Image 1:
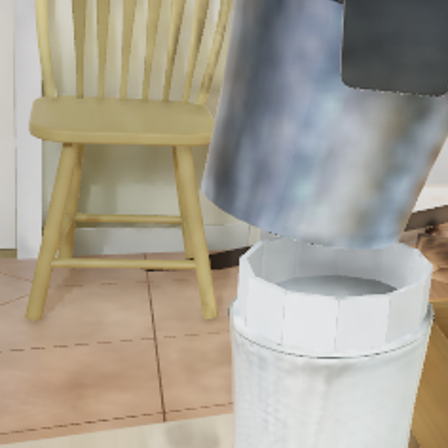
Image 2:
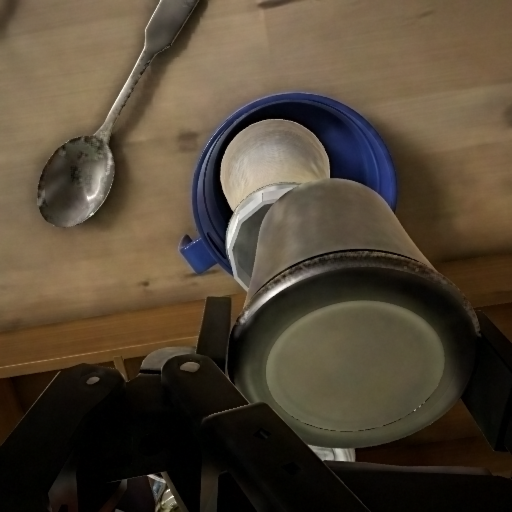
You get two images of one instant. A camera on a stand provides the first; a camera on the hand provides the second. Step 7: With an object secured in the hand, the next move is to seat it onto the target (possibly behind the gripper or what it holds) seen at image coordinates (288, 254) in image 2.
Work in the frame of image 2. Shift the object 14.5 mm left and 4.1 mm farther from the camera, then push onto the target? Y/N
No. Tilt the object's rear end 3 degrees right and 12 degrees closer to the camera, pivoting on its leading end. Then make that move, and slide it straight on.
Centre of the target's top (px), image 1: (340,261)
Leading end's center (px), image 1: (306,208)
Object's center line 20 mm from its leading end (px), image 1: (330,135)
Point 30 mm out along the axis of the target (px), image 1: (351,143)
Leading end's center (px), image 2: (327,241)
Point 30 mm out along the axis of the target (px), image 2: (293,286)
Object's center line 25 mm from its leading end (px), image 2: (336,283)
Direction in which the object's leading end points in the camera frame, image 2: [0.00, -0.54, 0.84]
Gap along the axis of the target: 8.9 mm
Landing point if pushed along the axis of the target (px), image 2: (324,233)
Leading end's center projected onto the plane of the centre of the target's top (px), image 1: (303,242)
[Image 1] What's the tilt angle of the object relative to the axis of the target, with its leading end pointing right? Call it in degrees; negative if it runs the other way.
-12
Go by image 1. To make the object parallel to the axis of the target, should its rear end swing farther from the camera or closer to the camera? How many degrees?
1 degree closer
